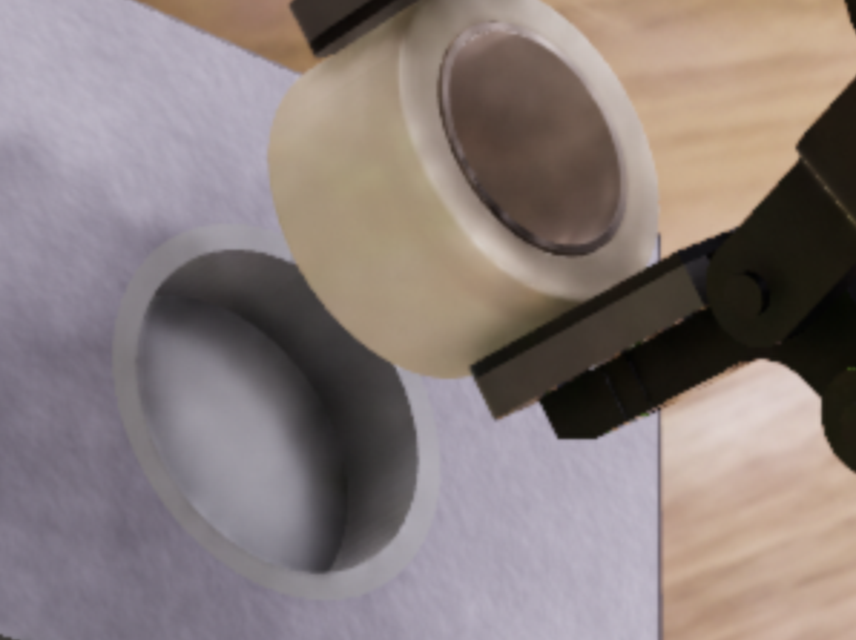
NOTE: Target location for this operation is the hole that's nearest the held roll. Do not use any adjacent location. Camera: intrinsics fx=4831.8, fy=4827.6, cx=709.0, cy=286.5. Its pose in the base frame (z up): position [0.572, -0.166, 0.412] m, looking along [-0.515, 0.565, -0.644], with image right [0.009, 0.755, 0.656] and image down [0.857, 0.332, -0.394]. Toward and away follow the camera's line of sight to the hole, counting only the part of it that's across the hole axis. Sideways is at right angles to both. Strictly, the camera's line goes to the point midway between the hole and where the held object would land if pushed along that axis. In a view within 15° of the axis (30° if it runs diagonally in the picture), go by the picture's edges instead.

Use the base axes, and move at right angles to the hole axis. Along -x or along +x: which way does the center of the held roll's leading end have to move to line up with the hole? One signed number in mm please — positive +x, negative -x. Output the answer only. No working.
10.8
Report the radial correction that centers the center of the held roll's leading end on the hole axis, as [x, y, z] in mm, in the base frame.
[10.8, 4.8, 0.0]
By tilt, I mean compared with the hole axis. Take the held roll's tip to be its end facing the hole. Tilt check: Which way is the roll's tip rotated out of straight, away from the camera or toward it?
The tip is rotated 4° toward the camera.
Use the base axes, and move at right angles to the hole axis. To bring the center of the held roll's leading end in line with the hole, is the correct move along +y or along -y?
+y
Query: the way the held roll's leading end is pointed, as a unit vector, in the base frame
[0.03, -0.07, -1.00]
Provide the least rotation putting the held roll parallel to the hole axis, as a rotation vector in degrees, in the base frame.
[4, 2, 0]
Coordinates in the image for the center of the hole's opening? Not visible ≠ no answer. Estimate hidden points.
(280, 409)
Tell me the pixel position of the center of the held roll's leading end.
(397, 221)
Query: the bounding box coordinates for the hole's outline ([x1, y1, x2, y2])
[136, 249, 418, 573]
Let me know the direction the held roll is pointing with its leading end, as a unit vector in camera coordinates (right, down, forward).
[-0.71, 0.40, 0.58]
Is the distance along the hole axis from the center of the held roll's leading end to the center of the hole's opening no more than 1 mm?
No
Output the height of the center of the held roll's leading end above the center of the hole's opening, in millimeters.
28.0 mm
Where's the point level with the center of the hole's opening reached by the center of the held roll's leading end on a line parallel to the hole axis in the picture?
(251, 316)
